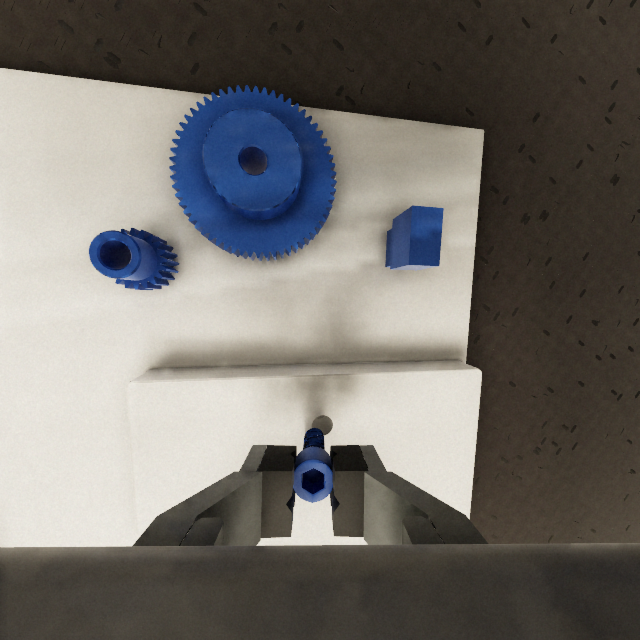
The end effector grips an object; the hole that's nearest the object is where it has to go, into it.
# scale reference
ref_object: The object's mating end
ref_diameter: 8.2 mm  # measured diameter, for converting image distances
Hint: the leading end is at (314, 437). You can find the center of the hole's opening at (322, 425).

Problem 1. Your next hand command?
Tilt the object's back end 6° right and 9° away from the camera, pivoting on its leading end. Move the object 4.5 mm right and 2.6 mm toward the camera. Then guide it straight in.

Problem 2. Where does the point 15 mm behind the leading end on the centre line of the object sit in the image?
(313, 456)

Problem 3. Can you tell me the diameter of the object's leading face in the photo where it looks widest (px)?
20 px

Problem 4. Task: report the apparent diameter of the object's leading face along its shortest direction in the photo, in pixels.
19 px

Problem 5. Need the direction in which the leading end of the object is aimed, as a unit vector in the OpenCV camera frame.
[-0.01, 0.03, 1.00]

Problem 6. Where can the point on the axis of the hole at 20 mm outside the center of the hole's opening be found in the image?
(331, 457)

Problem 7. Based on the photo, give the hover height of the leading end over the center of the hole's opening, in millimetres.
2.1 mm

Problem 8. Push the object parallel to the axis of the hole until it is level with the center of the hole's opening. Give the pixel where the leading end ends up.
(313, 434)

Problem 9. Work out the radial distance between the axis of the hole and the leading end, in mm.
5.2 mm
